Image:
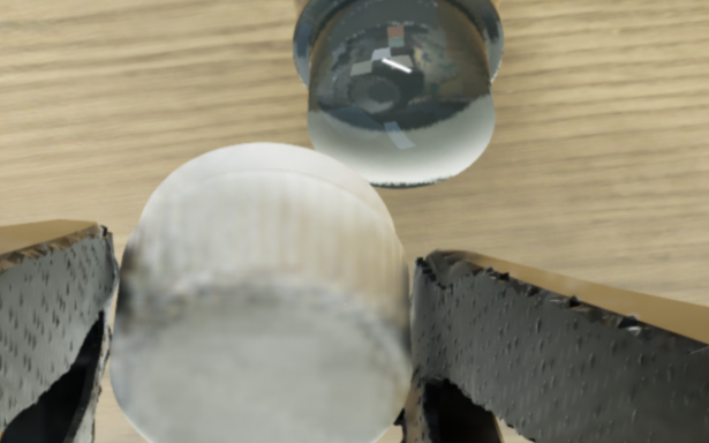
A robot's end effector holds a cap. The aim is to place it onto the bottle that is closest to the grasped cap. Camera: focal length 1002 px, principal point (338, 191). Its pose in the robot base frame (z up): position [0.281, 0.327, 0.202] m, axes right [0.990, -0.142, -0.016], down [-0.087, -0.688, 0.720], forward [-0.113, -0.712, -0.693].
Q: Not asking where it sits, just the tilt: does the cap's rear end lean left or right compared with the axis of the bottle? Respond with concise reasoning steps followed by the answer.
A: Leading end at (267, 246)
20 mm back along its center line: (261, 380)
If it were straight, that would be at (254, 400)
The difference has a component of 8.2 px right
At about 10.25 px/mm, that's 8.2 / 10.25 = 0.8 mm
Its rear end leans asin(0.8 / 20) = 2° that way, so its leading end points left
Answer: Right
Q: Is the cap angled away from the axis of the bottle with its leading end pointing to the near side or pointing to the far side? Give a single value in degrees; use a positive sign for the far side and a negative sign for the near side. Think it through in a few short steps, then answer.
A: If it were straight, the cap would be seen about 49° from end-on
It's seen about 40° from end-on
Its rear end leans 49 - 40 = 9° to the near side, so its leading end points to the far side
Answer: +9
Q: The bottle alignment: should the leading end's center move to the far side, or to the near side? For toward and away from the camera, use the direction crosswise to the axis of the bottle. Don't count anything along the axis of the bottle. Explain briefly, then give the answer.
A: Leading end at (267, 246), bottle at (400, 124)
Gap along the axis ≈ 22.0 mm
Pushed straight on, it lands at (278, 115)
Its miss has a component of 5.8 px to the near side
Scale that way ≈ 5.82 px/mm
Offset = 5.8 / 5.82 = 1.0 mm
Answer: Far side
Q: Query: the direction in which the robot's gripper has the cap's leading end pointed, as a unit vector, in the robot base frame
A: [-0.07, -0.15, -0.99]
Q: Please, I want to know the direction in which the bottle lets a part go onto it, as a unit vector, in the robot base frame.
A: [0.00, 0.00, -1.00]
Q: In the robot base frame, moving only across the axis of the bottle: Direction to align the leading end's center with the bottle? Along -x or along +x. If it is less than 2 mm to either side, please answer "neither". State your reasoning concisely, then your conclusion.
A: Move right ≈ 15.6 mm, along [0.99, -0.16, 0.00]
Move to the far side ≈ 1.0 mm, along [-0.16, -0.99, 0.00]
x: 15.6 × 0.99 + 1.0 × -0.16 = 15.3 mm
Answer: +x
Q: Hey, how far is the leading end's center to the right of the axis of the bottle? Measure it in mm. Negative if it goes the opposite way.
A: -15.6
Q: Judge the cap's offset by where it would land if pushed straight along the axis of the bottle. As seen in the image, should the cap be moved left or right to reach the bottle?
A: Right
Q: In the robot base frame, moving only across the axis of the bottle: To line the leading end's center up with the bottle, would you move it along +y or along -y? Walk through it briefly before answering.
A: Move right ≈ 15.6 mm, along [0.99, -0.16, 0.00]
Move to the far side ≈ 1.0 mm, along [-0.16, -0.99, 0.00]
y: 15.6 × -0.16 + 1.0 × -0.99 = -3.5 mm
Answer: -y
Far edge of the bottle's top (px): (395, 190)
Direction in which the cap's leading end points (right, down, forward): [-0.03, -0.60, 0.80]
